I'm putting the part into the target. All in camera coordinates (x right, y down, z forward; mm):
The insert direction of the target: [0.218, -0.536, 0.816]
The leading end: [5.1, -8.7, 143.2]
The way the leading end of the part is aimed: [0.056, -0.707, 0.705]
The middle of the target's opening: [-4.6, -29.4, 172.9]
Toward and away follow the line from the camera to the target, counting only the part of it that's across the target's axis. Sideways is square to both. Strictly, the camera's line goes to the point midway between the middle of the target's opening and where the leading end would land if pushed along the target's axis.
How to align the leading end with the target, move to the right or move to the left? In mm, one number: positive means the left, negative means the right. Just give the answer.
16
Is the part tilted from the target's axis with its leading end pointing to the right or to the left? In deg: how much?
Left, 13°
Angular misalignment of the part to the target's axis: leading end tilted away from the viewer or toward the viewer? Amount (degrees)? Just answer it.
Toward, 7°
